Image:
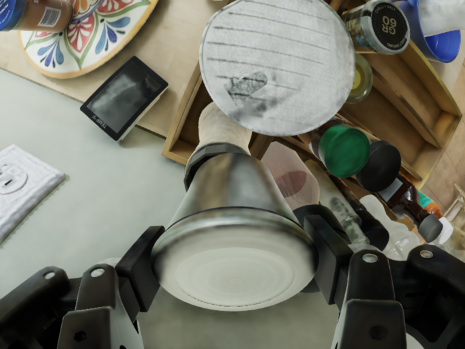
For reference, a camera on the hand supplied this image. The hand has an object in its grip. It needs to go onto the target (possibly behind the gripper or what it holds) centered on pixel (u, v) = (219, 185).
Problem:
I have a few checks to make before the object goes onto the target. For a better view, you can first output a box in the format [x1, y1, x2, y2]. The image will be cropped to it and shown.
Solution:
[140, 110, 350, 320]
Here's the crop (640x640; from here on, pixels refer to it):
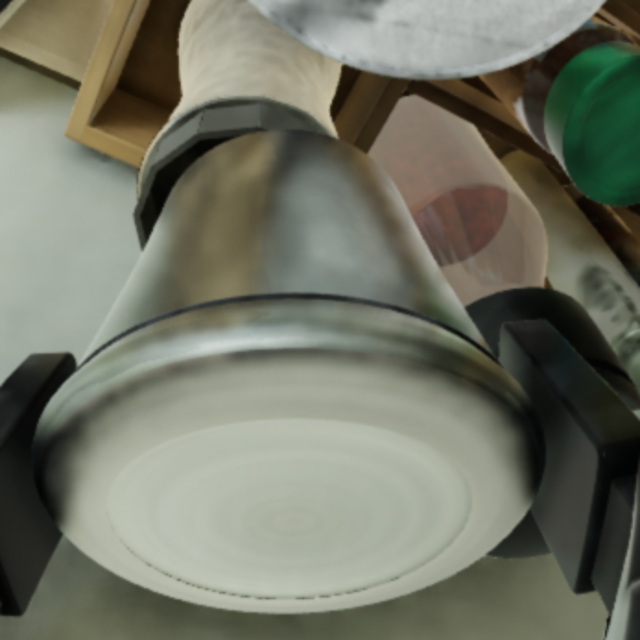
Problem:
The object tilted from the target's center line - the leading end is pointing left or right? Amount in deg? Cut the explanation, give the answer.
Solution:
0°
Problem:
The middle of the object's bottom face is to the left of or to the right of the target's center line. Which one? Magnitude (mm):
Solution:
8.1 mm right
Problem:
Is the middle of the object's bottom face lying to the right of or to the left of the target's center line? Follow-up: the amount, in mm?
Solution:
8.1 mm right
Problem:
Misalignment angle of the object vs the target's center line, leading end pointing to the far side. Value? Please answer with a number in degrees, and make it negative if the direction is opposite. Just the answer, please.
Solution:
-4
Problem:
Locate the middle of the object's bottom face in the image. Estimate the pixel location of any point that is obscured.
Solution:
(284, 241)
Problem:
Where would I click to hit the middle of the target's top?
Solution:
(243, 230)
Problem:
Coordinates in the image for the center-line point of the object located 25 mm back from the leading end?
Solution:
(286, 331)
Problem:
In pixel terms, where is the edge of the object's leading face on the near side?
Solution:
(291, 128)
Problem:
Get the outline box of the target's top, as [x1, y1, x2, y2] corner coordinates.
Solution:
[134, 127, 353, 317]
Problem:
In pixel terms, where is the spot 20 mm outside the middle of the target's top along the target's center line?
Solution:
(238, 290)
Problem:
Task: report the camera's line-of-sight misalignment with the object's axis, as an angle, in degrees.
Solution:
36
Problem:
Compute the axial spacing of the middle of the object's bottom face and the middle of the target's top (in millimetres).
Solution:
3.4
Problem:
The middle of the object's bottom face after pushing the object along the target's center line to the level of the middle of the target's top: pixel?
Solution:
(284, 232)
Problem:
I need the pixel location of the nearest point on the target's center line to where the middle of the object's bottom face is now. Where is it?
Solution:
(242, 239)
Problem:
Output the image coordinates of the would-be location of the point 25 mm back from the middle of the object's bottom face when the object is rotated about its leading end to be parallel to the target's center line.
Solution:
(285, 322)
